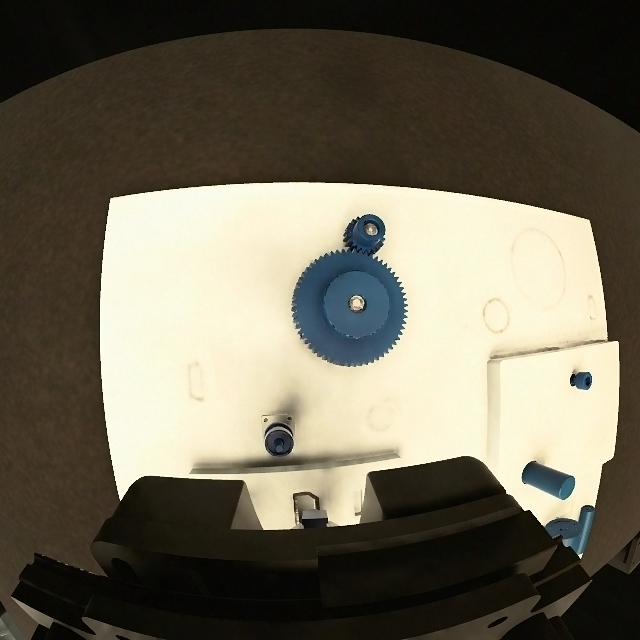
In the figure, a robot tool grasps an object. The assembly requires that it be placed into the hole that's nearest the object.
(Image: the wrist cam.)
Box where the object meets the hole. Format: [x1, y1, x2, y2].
[250, 470, 350, 570]
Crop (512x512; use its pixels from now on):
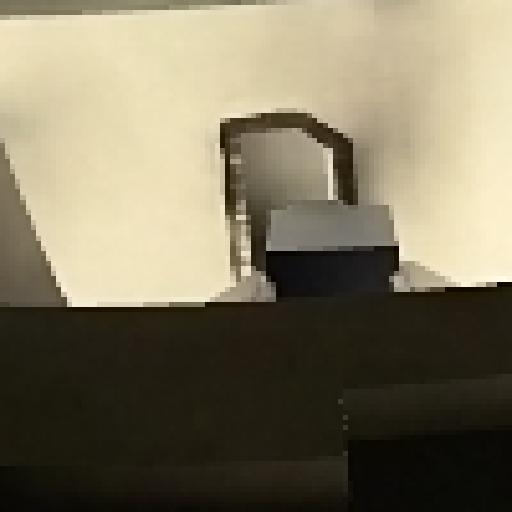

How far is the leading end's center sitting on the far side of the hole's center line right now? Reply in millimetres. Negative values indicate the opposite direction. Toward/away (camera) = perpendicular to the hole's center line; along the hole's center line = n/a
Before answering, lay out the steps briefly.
Leading end at (334, 276), hole at (290, 202)
Gap along the axis ≈ 7.7 mm
Pushed straight in, it lands at (325, 241)
Its miss has a component of 45.4 px farther from the camera
Scale that way ≈ 7.75 px/mm
Offset = 45.4 / 7.75 = 5.9 mm
Answer: 5.9

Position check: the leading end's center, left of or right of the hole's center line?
right

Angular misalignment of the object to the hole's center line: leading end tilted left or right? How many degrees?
right, 3 deg

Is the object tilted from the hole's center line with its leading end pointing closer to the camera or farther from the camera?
farther

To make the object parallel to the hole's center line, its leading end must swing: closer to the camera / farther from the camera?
closer
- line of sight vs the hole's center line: 29 deg
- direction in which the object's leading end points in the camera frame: [-0.03, 0.33, 0.94]
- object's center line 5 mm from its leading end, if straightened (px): (340, 300)
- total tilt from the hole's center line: 15 deg
